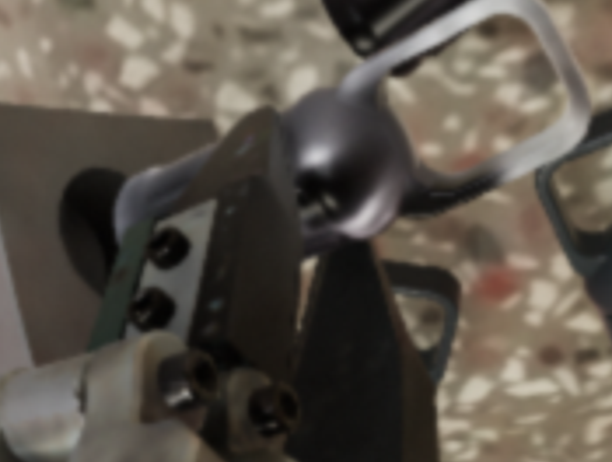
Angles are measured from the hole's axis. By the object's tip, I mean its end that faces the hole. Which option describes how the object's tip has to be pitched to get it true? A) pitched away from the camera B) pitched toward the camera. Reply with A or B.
A
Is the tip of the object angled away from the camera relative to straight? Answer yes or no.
no
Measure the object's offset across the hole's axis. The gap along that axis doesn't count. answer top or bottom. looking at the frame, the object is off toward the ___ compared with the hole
bottom
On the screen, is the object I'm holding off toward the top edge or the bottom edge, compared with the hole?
bottom
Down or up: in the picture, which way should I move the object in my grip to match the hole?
up
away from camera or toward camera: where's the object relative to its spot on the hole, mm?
away from camera, 1.9 mm
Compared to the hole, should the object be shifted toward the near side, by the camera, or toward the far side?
Toward the near side, 1.9 mm.
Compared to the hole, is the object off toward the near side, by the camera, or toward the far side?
Toward the far side, 1.9 mm.
